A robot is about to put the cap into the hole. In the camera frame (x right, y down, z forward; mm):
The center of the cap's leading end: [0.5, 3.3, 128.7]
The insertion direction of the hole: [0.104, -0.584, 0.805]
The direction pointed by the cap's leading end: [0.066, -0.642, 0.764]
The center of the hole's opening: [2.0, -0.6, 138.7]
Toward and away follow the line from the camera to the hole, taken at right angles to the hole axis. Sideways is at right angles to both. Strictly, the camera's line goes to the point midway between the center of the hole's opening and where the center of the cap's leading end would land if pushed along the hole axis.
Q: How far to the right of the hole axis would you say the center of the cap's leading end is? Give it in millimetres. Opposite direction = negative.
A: -0.7

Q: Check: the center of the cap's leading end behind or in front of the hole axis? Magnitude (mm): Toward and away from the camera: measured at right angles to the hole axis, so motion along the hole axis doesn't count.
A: in front, 2.6 mm

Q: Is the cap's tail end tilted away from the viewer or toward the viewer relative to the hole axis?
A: away

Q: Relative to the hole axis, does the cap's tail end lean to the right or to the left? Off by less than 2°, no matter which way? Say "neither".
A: right
